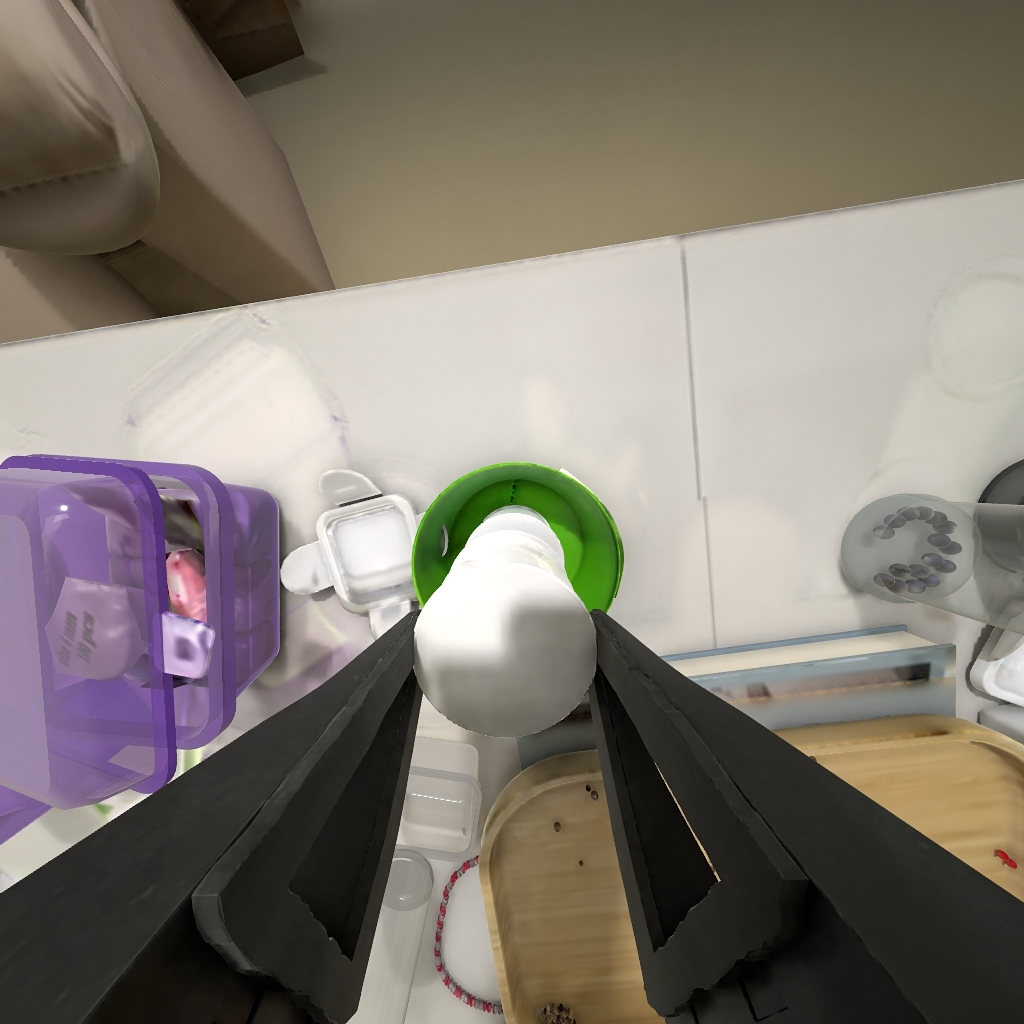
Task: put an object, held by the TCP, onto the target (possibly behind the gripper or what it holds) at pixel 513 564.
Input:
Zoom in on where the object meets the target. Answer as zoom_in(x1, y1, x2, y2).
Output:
zoom_in(350, 420, 600, 670)
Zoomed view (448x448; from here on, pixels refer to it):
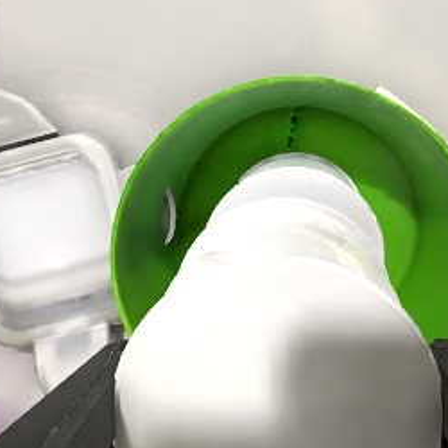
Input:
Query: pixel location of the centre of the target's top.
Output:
[292, 258]
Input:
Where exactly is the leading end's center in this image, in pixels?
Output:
[282, 302]
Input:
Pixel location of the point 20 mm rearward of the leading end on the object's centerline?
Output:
[281, 341]
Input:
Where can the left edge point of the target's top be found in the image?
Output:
[199, 251]
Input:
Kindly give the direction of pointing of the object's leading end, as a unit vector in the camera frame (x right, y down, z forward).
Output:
[0.00, -0.13, 0.99]
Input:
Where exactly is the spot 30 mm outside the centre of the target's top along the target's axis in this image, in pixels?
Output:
[290, 297]
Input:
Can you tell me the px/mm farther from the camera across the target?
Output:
3.7
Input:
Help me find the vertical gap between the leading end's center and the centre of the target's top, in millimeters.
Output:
22
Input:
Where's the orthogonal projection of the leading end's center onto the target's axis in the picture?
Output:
[291, 284]
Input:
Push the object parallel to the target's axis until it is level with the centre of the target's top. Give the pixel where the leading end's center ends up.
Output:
[285, 273]
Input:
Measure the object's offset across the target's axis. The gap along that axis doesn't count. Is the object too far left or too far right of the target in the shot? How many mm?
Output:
Left, 2 mm
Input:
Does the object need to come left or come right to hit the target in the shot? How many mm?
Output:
Right, 2 mm
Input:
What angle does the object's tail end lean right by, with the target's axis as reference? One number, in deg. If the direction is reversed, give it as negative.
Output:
1
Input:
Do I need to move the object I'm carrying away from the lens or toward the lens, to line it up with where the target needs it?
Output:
I need to move it toward the lens.
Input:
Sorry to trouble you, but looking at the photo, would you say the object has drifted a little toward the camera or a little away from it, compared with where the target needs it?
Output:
away
